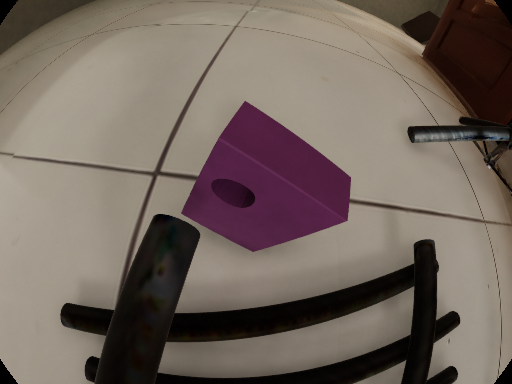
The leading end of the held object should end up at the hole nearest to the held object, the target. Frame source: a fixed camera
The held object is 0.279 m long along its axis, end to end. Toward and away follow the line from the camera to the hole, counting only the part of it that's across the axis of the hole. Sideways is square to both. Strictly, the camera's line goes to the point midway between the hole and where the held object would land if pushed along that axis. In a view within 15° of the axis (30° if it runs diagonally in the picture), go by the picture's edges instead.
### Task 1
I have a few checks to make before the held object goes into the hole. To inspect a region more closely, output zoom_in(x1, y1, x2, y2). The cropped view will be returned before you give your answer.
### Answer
zoom_in(20, 84, 320, 384)
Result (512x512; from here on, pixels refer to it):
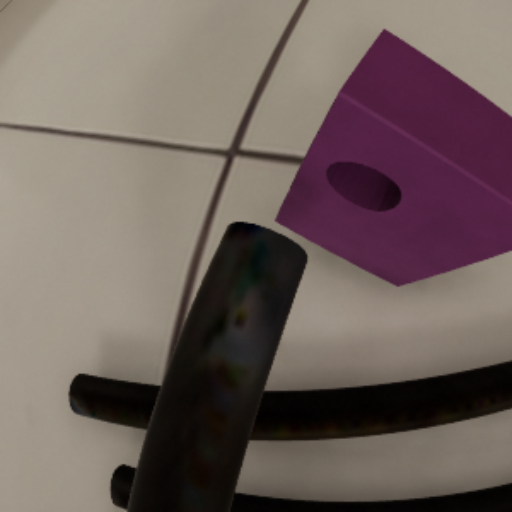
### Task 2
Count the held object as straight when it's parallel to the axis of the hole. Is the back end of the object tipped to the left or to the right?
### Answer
right
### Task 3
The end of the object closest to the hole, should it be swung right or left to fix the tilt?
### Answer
It should be swung right.
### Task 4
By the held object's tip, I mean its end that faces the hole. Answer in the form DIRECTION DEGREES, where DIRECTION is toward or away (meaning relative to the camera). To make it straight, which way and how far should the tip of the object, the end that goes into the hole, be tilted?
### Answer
toward 6
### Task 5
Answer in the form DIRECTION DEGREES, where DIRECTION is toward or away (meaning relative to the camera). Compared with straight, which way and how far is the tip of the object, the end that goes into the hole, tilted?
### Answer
away 6
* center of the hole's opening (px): (364, 188)
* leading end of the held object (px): (268, 246)
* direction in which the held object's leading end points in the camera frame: [0.20, -0.77, 0.60]
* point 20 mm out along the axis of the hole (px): (328, 265)
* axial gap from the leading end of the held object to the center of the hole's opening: 22 mm
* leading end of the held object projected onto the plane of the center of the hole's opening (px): (316, 161)
